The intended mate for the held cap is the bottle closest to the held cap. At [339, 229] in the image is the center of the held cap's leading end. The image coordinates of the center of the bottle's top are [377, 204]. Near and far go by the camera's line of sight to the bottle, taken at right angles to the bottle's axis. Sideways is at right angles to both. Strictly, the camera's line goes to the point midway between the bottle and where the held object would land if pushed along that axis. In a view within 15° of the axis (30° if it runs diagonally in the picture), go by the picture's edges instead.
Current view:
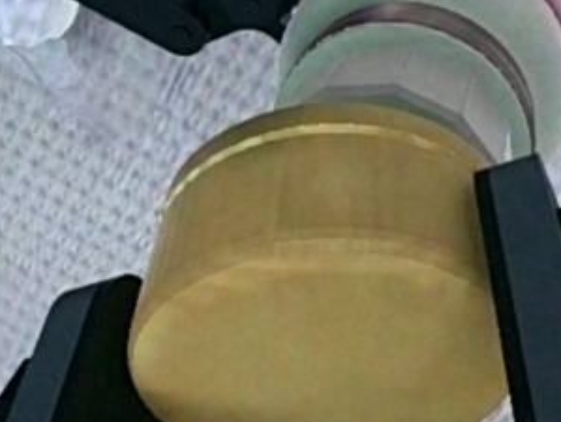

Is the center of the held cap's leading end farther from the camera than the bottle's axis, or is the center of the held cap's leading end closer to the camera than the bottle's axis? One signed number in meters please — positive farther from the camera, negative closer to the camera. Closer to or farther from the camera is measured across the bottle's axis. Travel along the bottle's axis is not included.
-0.001
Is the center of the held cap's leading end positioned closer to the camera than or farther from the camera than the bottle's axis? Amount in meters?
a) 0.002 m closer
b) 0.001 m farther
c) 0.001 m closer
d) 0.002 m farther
c
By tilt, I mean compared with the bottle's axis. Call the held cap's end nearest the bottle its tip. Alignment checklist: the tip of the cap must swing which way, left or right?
right
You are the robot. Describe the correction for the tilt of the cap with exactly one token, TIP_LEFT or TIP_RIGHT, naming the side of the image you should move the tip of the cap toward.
TIP_RIGHT
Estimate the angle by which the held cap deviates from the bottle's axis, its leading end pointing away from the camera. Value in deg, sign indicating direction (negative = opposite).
-10
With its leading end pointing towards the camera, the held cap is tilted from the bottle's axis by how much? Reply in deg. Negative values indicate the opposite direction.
10
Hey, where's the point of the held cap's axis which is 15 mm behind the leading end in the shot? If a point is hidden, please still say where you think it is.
[333, 348]
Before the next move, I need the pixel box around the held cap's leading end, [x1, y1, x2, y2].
[164, 100, 506, 328]
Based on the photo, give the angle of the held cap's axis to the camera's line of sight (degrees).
51 degrees
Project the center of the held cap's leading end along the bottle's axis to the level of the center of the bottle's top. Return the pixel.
[356, 190]
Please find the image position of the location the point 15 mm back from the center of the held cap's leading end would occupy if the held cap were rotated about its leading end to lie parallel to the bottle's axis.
[299, 320]
